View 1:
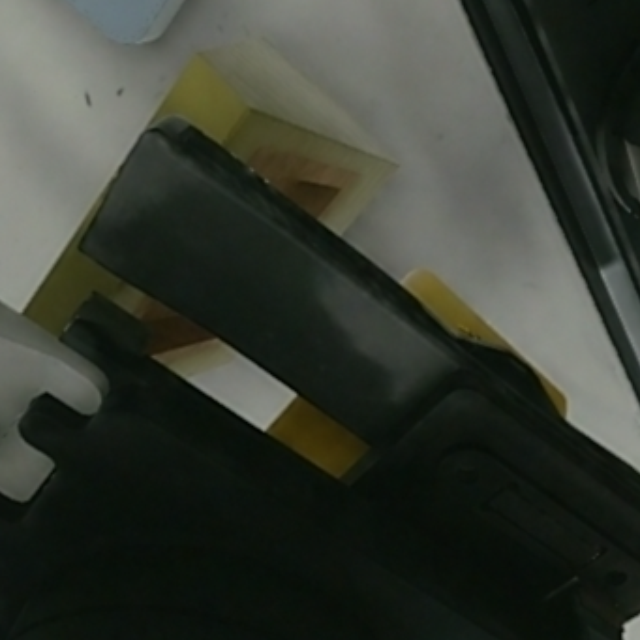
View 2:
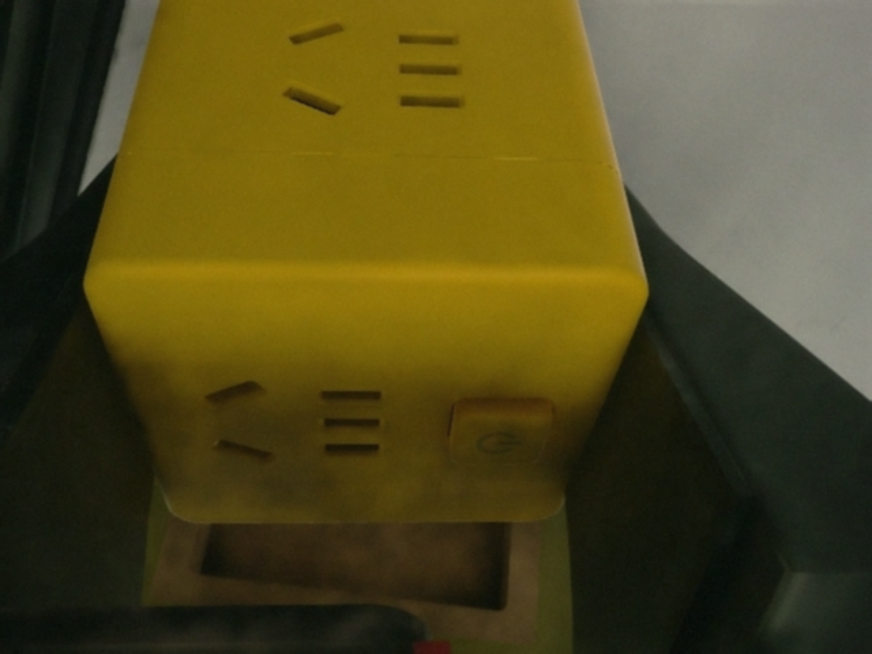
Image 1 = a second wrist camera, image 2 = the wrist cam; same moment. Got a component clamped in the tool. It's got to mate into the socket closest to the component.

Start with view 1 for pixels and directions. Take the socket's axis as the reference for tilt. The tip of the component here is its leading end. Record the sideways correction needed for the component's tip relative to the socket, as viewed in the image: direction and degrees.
Right, 4°
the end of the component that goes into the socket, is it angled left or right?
left
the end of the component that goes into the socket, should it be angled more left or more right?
right
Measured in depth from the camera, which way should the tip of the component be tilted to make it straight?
Away from the camera
